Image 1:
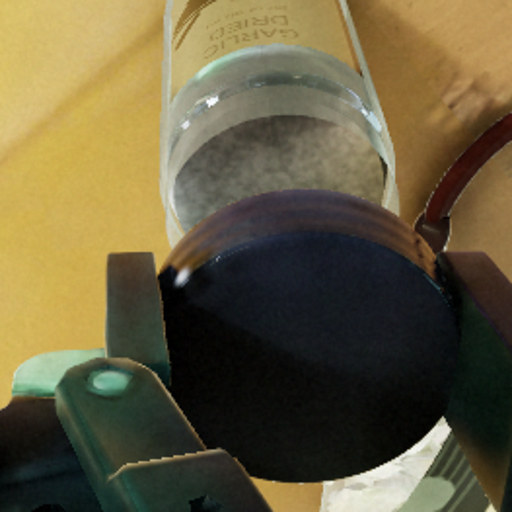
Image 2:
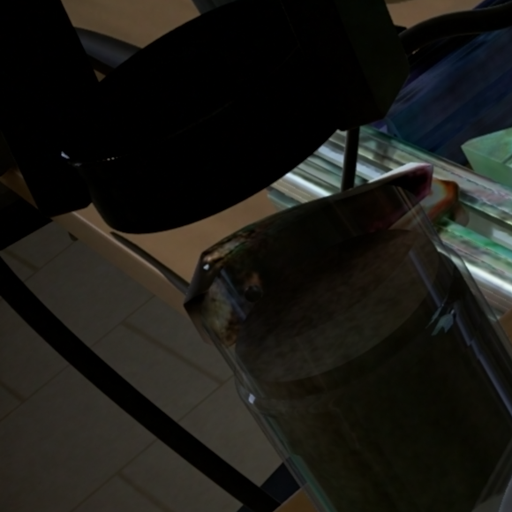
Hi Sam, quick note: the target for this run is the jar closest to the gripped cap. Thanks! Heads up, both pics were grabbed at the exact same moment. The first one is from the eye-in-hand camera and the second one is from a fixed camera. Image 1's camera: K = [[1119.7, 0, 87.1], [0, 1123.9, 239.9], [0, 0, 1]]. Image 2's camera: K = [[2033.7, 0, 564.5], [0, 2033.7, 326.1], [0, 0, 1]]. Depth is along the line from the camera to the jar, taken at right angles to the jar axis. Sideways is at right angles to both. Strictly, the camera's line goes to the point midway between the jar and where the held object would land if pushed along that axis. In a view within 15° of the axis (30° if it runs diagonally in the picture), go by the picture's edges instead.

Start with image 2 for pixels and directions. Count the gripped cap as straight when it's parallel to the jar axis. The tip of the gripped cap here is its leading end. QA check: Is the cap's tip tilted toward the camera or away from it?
The tip is tilted 2° toward the camera.
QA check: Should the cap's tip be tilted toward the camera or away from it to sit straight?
The tip should be tilted 2° away from the camera.
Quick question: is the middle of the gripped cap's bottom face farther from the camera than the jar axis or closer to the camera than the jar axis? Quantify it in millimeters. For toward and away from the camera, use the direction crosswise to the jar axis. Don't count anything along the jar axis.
1.9 mm closer
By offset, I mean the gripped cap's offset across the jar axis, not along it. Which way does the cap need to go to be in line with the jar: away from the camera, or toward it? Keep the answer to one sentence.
It needs to go away from the camera.
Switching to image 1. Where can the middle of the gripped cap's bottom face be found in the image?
[296, 316]
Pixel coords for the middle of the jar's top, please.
[277, 193]
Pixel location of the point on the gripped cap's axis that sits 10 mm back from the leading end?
[301, 356]
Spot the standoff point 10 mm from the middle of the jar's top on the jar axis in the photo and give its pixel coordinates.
[281, 223]
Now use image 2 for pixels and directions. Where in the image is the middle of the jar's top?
[335, 302]
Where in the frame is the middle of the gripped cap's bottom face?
[232, 142]
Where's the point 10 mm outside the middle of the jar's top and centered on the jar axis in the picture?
[305, 255]
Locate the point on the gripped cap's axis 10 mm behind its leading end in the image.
[198, 88]
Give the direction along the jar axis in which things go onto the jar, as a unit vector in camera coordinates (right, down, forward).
[0.41, 0.74, 0.53]
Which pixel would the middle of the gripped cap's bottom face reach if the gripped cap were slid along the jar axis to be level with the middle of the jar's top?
[337, 308]
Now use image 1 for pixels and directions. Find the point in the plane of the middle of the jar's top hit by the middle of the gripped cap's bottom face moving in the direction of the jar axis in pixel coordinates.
[280, 202]
